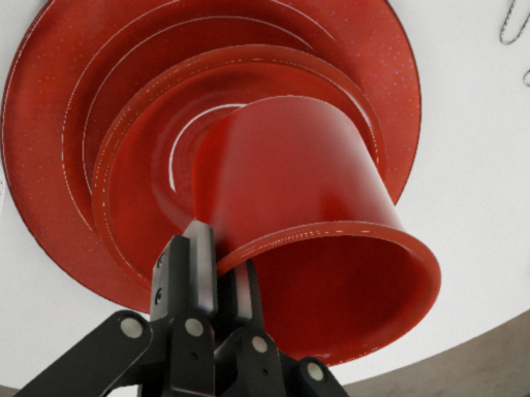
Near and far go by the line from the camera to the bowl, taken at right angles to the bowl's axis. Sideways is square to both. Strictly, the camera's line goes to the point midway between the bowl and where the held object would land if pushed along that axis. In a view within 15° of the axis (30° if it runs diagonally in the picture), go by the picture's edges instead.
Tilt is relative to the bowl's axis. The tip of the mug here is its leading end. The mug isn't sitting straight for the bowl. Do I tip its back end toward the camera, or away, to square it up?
Toward
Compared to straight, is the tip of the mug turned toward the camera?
Yes
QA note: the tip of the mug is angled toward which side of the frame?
Right
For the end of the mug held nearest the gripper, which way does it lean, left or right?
left
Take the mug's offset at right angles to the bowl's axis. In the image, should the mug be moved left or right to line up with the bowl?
Left
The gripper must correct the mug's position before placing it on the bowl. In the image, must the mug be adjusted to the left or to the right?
To the left
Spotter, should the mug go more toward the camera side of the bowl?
No
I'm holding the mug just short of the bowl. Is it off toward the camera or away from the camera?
It's off toward the camera.
